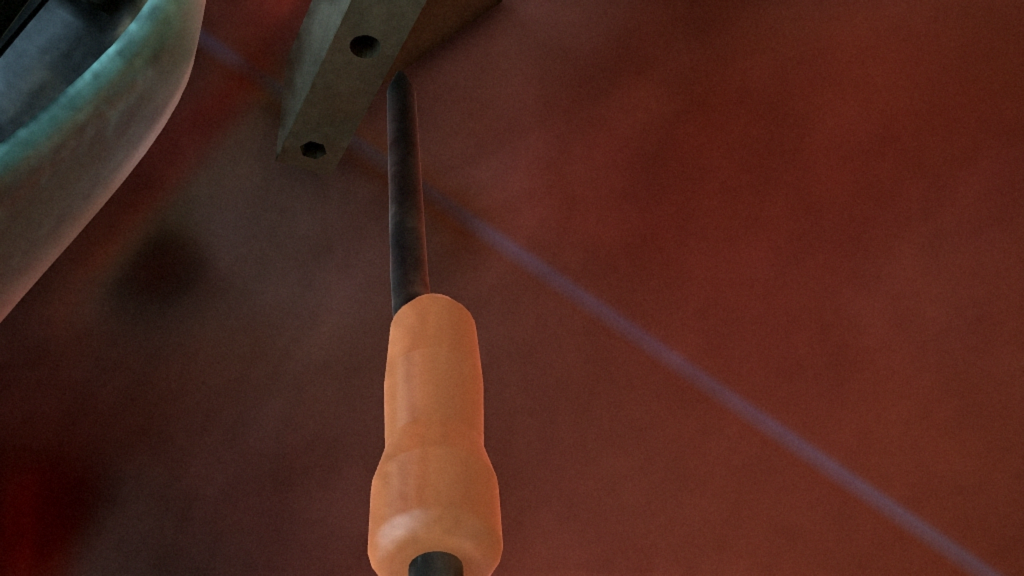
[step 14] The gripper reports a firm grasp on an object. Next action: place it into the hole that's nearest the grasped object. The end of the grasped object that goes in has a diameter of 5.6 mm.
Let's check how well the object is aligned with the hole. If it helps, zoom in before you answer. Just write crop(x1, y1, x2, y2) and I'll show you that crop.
crop(250, 0, 530, 280)
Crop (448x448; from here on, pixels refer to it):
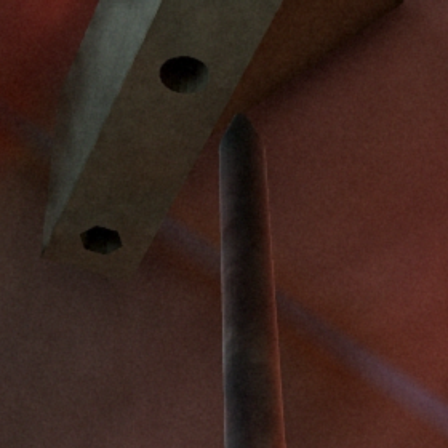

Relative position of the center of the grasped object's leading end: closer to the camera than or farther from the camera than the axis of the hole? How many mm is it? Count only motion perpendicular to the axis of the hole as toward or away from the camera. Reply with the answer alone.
2.7 mm farther

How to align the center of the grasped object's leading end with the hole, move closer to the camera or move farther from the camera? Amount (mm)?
2.7 mm closer

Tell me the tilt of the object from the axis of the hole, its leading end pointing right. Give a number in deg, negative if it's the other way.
-0.5

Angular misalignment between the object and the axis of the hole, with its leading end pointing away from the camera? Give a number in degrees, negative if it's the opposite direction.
+18.2

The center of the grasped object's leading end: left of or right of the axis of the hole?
Right

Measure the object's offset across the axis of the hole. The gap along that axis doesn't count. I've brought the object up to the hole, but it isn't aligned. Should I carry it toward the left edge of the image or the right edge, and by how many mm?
The left edge, 7.1 mm
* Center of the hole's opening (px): [184, 75]
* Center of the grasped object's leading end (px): [240, 120]
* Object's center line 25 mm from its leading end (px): [242, 220]
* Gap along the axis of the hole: 4.4 mm
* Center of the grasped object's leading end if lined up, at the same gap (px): [183, 100]
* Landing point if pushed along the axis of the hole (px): [241, 94]
